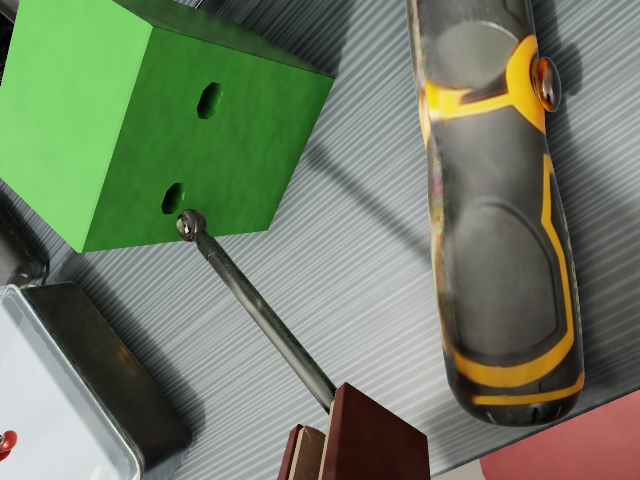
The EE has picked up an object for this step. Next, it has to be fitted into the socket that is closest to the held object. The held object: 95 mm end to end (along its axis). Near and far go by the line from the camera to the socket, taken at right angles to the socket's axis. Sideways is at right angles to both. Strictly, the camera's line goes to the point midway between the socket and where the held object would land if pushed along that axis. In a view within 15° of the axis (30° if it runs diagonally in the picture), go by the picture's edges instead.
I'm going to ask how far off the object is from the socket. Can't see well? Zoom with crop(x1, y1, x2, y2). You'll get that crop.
crop(120, 170, 270, 320)
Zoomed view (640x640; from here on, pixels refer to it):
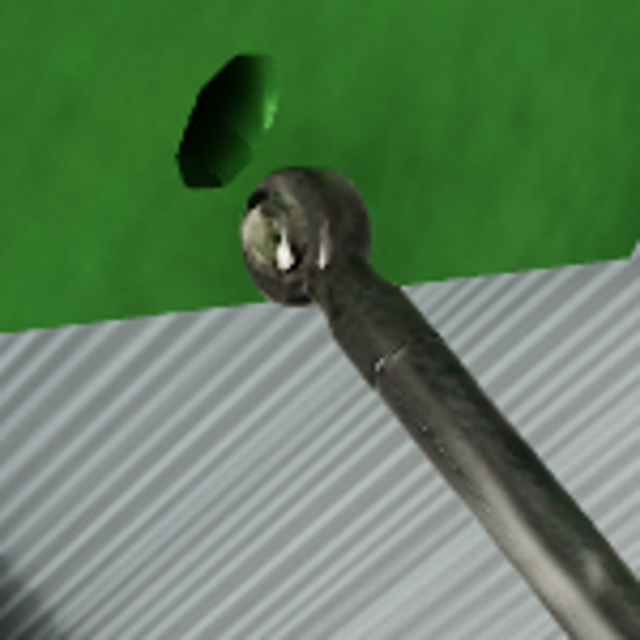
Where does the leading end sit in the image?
(268, 190)
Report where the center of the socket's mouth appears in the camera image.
(230, 122)
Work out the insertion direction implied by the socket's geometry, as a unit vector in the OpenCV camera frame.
[-0.73, -0.53, 0.42]
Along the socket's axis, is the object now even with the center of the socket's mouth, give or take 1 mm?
No
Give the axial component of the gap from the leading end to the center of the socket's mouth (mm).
6 mm
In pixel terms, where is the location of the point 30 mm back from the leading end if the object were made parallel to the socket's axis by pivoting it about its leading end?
(570, 436)
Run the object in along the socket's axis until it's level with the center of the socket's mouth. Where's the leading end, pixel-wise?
(211, 144)
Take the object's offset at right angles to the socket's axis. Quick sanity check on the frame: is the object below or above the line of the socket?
Below
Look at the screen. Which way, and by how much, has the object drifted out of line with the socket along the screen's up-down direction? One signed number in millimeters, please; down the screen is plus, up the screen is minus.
+2 mm
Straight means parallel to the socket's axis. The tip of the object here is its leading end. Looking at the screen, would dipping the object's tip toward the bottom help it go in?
Yes
